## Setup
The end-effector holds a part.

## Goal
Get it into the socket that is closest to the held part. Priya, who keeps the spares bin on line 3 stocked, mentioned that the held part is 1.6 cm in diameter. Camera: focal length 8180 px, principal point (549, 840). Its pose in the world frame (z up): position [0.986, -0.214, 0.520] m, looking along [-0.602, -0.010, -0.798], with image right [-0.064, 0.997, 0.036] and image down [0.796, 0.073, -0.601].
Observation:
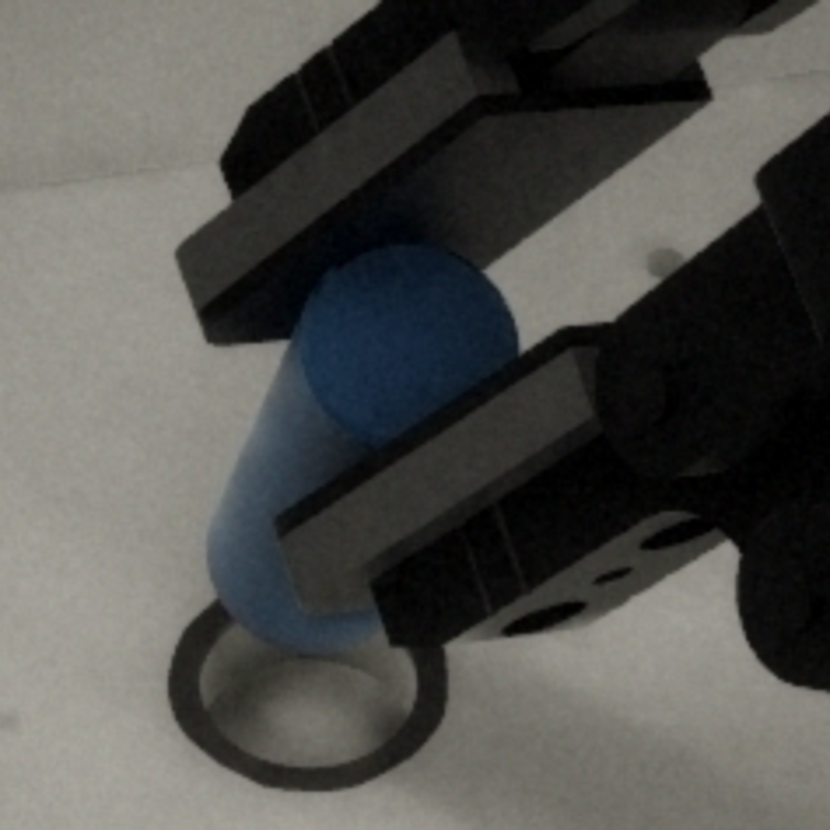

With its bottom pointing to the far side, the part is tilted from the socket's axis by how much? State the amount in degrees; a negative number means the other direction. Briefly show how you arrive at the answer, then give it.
Bottom at (307, 556)
30 mm back along its center line: (368, 433)
If it were straight, that would be at (312, 301)
The difference has a component of 110.5 px to the near side
At about 10.38 px/mm, that's 110.5 / 10.38 = 10.6 mm
Its rear end leans asin(10.6 / 30) = 21° that way, so its bottom points to the far side
Final answer: 21

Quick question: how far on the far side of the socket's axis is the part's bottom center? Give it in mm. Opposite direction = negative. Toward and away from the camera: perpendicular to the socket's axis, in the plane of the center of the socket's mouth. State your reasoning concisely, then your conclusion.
Bottom at (307, 556), socket at (308, 680)
Gap along the axis ≈ 15.7 mm
Pushed straight in, it lands at (305, 682)
Its miss has a component of 1.5 px to the near side
Scale that way ≈ 10.05 px/mm
Offset = 1.5 / 10.05 = 0.1 mm
Final answer: -0.1

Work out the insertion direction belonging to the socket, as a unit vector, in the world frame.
[0.00, 0.00, -1.00]

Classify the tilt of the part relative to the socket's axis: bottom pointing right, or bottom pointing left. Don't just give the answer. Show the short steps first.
Bottom at (307, 556)
30 mm back along its center line: (368, 433)
If it were straight, that would be at (312, 301)
The difference has a component of 58.4 px right
At about 13.59 px/mm, that's 58.4 / 13.59 = 4.3 mm
Its rear end leans asin(4.3 / 30) = 8° that way, so its bottom points left
Final answer: Left

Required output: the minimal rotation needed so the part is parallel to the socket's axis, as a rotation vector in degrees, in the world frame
[10, -20, 0]

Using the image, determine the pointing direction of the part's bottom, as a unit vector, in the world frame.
[-0.34, -0.17, -0.92]

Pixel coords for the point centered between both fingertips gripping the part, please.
(386, 387)

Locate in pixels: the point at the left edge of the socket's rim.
(198, 678)

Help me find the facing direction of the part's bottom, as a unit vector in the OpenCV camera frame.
[-0.18, 0.27, 0.95]

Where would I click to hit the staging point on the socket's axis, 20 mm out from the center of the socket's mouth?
(311, 519)
